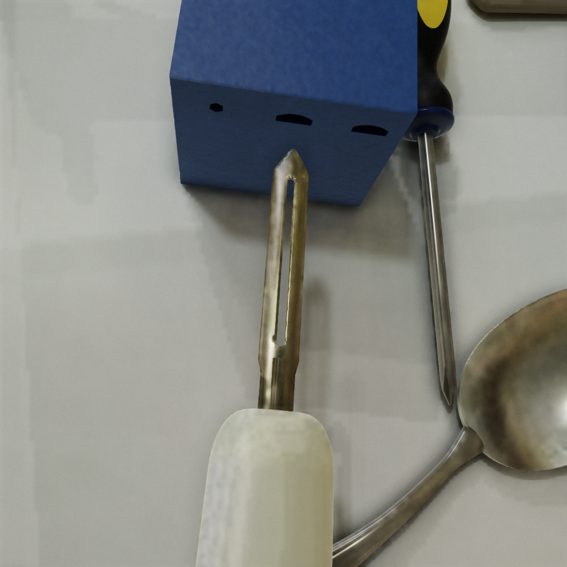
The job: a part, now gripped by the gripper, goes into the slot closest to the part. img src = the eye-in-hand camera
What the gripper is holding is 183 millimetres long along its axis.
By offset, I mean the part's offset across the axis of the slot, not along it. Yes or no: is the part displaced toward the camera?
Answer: Yes

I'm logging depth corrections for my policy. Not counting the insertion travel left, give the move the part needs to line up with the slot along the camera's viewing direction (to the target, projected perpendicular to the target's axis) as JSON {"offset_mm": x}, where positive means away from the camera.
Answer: {"offset_mm": 2.8}
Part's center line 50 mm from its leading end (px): (279, 327)
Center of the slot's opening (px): (294, 118)
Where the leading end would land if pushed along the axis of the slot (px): (296, 113)

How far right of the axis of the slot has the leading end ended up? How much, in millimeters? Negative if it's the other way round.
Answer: 0.3
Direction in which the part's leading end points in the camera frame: [0.07, -0.95, 0.31]
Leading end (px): (293, 149)
